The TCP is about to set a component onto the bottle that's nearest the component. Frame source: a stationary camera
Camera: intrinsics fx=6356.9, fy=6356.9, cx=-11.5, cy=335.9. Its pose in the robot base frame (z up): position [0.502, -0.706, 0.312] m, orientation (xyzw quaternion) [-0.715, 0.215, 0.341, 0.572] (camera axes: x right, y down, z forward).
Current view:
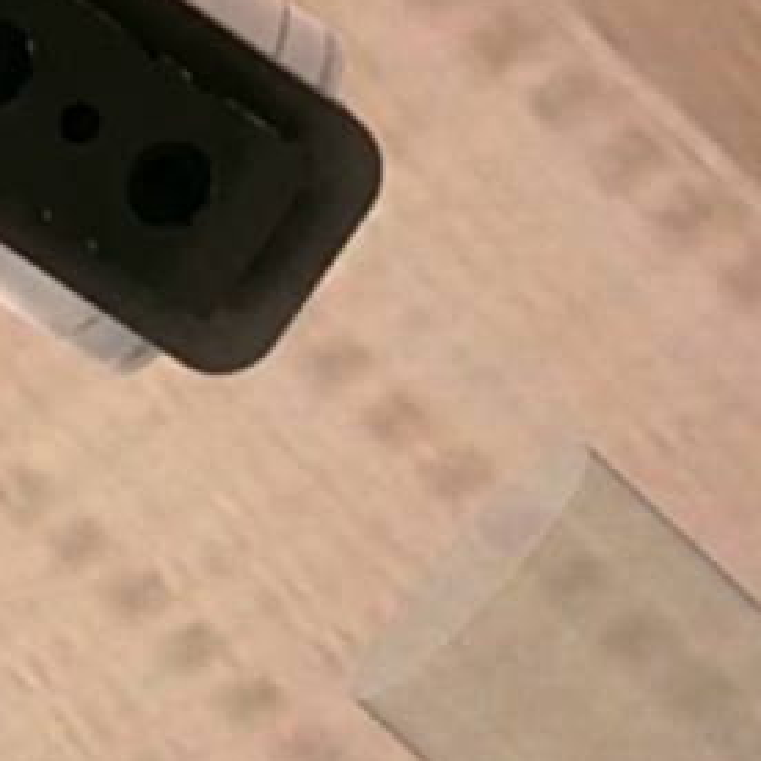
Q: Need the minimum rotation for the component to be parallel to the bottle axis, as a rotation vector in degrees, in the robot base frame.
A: [-8, 7, 0]
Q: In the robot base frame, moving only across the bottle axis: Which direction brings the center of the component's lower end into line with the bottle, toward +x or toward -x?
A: -x
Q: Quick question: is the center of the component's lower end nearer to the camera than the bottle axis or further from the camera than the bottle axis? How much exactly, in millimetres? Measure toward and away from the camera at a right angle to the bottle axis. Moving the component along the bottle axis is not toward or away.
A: 8 mm further
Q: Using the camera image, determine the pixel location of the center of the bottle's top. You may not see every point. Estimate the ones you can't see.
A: (469, 571)
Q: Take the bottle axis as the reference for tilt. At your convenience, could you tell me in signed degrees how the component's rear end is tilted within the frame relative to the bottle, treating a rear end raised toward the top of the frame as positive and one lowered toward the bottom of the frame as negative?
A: -8.8°
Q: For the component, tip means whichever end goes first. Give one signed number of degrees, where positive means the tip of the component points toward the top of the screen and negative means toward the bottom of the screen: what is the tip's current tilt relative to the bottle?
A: 8.8
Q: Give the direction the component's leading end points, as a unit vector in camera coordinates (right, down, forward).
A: [0.82, 0.54, 0.21]
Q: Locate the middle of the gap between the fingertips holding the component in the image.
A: (202, 171)
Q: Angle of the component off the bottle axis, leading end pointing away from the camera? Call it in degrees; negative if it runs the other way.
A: +6.2
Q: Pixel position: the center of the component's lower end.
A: (226, 205)
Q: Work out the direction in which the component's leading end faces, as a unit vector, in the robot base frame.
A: [0.13, 0.14, -0.98]
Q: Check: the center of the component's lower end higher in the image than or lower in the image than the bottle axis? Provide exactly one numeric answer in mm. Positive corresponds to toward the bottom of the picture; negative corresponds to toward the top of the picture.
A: -8
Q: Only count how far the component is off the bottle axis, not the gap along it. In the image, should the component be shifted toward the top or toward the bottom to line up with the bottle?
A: Toward the bottom
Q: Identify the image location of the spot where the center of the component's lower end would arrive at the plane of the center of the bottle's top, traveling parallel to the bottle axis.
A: (524, 481)
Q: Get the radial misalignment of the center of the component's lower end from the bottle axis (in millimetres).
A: 11
